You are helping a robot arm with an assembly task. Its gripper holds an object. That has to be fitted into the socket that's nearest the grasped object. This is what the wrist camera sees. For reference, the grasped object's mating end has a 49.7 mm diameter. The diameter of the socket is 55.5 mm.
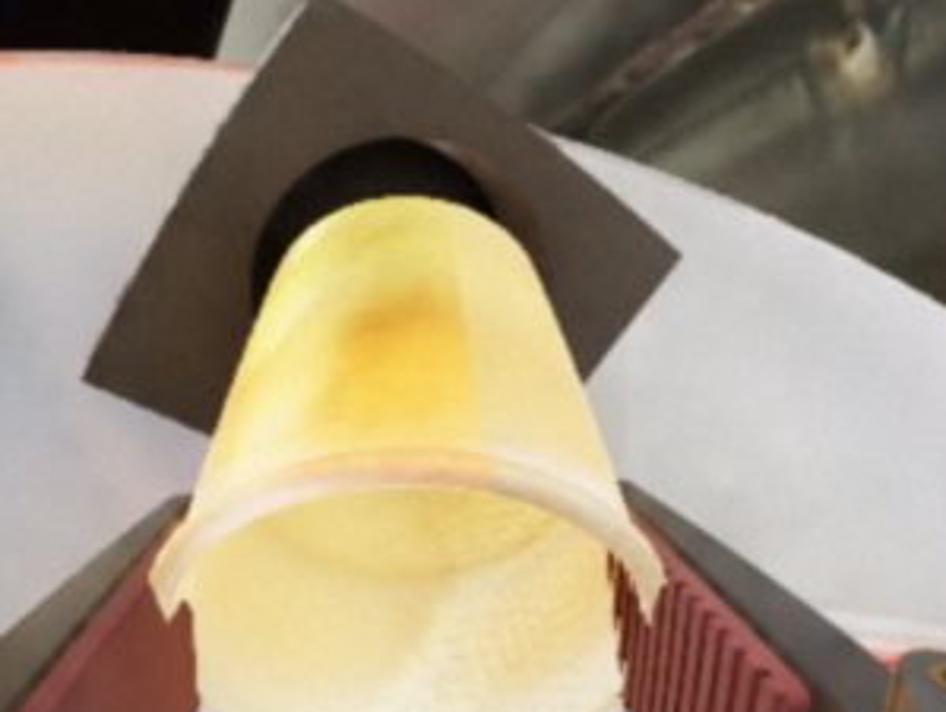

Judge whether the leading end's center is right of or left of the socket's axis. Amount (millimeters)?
2.5 mm left

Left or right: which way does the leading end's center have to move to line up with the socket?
right

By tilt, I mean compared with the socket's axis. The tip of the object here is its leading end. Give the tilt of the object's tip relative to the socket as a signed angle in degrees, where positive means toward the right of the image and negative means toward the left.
+12°

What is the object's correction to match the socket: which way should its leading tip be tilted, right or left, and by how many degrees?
Left, 12 degrees

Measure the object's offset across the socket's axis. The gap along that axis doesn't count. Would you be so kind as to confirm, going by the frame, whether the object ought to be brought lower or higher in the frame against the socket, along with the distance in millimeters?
Higher, 2.5 mm

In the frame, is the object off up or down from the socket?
down

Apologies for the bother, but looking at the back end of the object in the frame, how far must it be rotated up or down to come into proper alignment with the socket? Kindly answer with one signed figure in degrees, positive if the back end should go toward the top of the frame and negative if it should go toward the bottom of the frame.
+21°

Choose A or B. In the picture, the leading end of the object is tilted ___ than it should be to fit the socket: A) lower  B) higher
B
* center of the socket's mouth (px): (405, 283)
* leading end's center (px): (406, 309)
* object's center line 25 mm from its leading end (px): (407, 399)
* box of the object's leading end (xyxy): [272, 194, 540, 406]
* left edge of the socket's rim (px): (250, 293)
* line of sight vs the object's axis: 33 deg
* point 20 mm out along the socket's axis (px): (435, 305)
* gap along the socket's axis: 11.0 mm
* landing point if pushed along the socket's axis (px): (391, 296)
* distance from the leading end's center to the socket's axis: 3.5 mm
